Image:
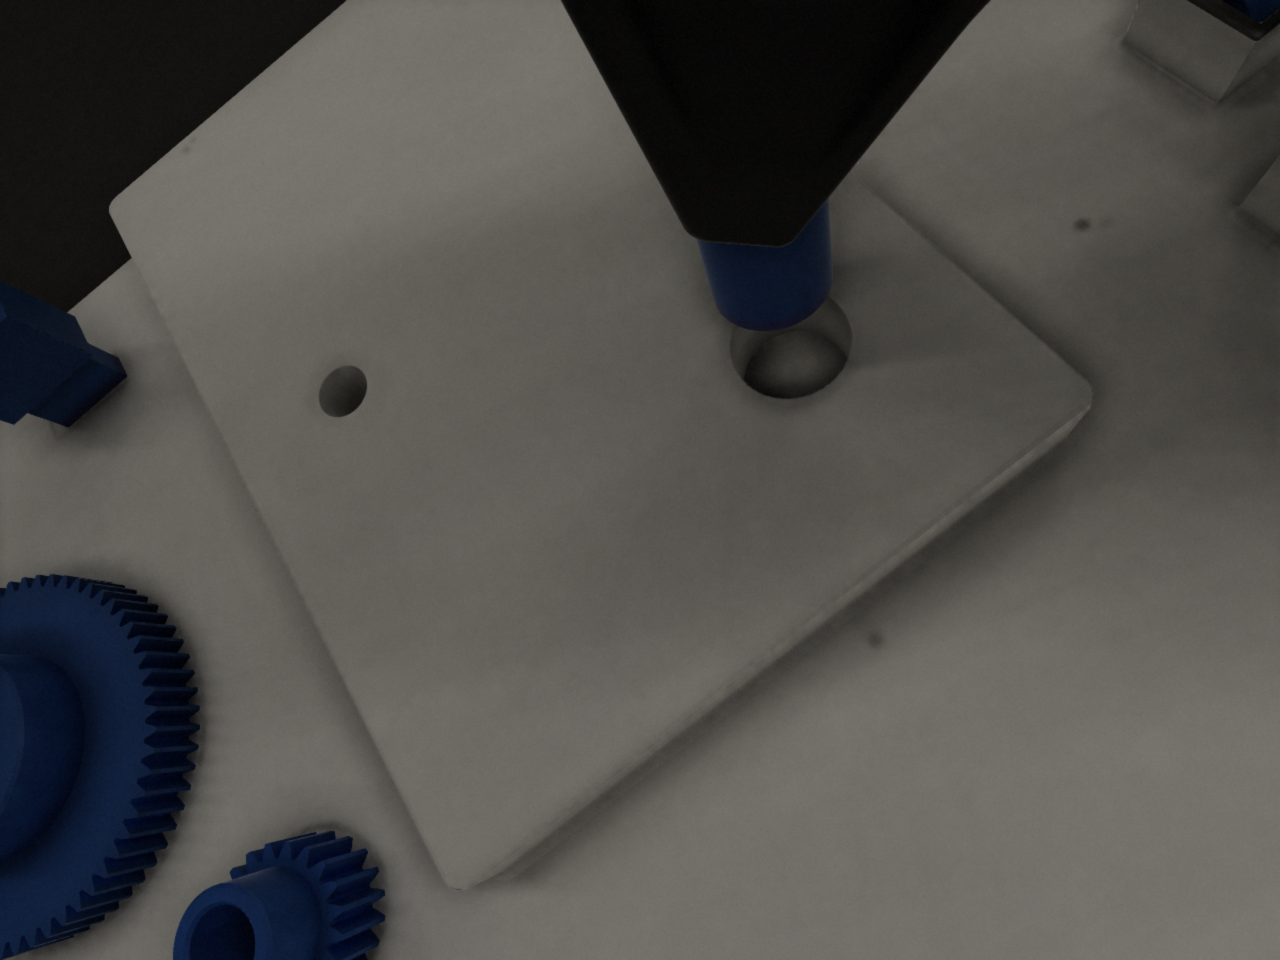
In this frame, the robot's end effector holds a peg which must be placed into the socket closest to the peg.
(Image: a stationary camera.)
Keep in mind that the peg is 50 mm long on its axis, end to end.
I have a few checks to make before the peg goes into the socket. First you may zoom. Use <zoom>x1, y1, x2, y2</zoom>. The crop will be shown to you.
<zoom>640, 160, 920, 440</zoom>
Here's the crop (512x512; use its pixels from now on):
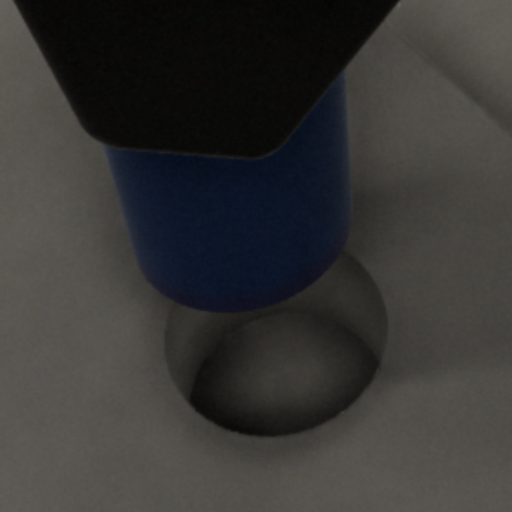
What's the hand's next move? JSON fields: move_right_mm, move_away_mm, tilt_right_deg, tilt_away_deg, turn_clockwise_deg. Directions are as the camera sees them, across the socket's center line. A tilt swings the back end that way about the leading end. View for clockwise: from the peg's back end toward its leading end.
{"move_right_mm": 0.9, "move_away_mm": -5.0, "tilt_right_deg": -1, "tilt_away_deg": -9, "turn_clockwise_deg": 0}
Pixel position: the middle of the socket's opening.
[273, 333]
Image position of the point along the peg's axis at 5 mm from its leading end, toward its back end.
[232, 179]
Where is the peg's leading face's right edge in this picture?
[351, 198]
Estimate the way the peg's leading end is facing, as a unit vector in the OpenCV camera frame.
[0.27, 0.40, 0.88]
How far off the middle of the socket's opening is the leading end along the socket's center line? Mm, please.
8.4 mm
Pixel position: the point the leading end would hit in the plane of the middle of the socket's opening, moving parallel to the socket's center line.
[251, 279]
